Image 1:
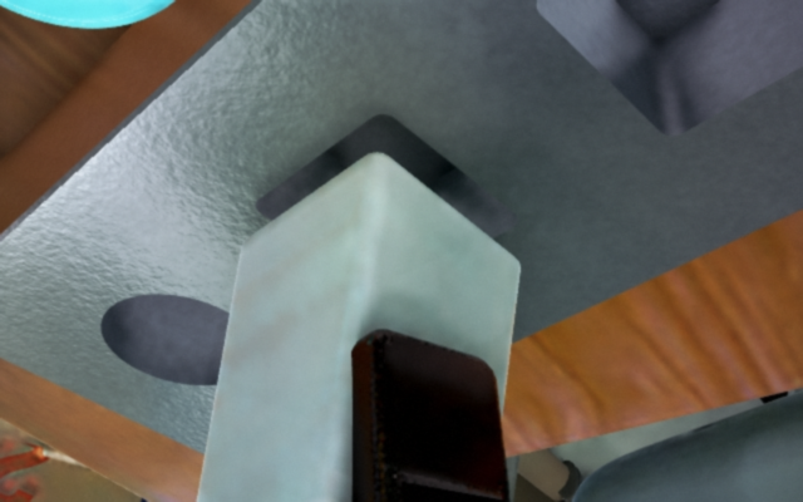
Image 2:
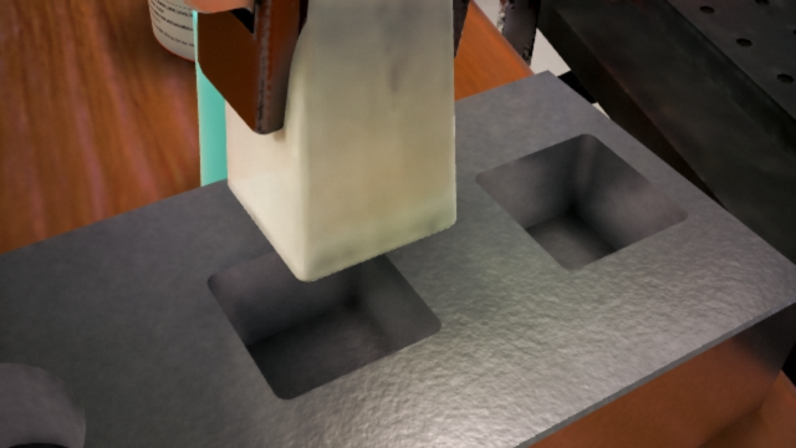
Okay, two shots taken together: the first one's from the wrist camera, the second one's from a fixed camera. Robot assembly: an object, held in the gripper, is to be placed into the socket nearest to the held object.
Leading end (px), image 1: (380, 252)
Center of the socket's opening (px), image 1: (385, 213)
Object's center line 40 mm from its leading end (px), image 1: (349, 462)
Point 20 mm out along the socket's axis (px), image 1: (376, 297)
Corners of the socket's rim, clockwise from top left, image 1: (249, 206), (383, 109), (524, 221), (388, 297)
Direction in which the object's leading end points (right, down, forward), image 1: [0.10, -0.74, 0.66]
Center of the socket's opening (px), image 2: (322, 302)
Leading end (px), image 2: (340, 204)
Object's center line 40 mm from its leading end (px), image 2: (335, 26)
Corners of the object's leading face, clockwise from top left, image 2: (224, 184), (371, 135), (460, 225), (301, 288)
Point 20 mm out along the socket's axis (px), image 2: (320, 232)
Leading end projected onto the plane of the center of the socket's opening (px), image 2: (340, 268)
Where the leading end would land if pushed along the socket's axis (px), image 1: (389, 175)

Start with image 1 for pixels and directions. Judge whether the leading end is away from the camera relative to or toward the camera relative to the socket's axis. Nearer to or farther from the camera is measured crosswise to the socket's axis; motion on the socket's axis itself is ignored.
Toward

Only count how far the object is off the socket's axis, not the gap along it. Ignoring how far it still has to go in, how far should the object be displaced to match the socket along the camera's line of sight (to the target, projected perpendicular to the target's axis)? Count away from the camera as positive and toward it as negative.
+11 mm

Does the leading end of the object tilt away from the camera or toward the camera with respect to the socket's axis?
Away

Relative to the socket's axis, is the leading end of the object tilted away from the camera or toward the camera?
Away

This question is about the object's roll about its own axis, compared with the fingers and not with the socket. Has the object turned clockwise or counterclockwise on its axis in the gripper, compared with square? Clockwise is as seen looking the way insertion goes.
Clockwise

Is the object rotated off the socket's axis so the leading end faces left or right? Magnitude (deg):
Right, 1°
